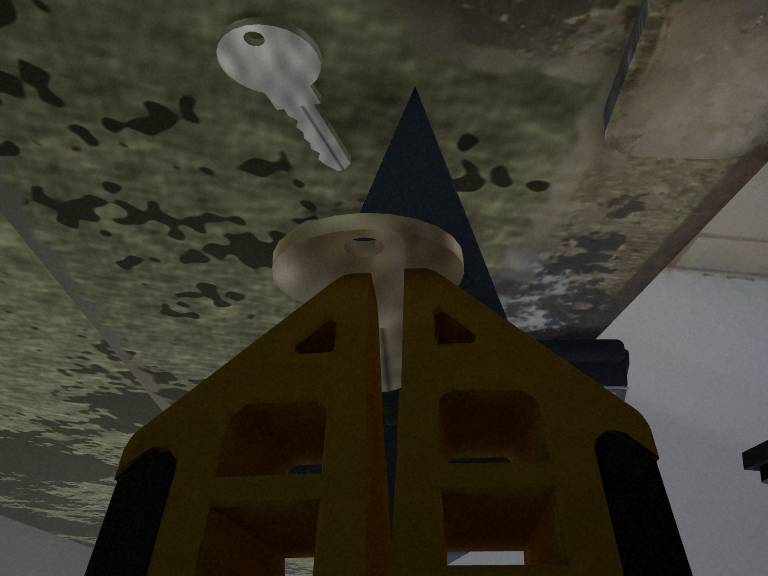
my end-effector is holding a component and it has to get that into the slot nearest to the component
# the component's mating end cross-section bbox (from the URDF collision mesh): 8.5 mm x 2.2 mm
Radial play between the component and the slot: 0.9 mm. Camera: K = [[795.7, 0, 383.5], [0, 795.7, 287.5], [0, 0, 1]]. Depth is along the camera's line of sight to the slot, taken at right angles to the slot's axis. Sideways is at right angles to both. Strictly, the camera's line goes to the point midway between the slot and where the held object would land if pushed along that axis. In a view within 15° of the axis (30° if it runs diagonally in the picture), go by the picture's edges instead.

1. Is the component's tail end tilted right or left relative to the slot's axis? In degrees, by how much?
6 degrees right
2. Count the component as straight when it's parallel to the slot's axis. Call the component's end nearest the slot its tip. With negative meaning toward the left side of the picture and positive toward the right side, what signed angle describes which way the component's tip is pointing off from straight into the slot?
-6°
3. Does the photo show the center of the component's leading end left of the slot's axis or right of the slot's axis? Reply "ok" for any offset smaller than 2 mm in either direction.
ok
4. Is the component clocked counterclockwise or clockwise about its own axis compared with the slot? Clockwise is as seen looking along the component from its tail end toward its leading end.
counterclockwise
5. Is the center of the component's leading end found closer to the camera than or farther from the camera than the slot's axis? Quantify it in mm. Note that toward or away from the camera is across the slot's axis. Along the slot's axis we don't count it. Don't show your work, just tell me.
0.9 mm farther
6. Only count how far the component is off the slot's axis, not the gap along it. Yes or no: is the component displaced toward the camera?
No
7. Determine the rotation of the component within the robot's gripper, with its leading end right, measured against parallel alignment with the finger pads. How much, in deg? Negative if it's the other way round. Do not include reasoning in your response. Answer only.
-1
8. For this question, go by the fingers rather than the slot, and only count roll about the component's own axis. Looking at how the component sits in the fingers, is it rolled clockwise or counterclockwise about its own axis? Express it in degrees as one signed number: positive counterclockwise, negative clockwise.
0
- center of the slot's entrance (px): [403, 416]
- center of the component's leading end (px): [386, 386]
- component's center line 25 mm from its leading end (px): [378, 336]
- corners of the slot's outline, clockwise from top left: [379, 406], [428, 406], [428, 425], [378, 425]
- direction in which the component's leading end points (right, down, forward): [0.05, 0.43, 0.90]
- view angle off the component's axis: 18 degrees
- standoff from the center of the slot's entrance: 18.3 mm
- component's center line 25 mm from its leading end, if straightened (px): [360, 338]
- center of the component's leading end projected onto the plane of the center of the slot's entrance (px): [400, 412]
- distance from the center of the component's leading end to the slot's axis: 1.0 mm
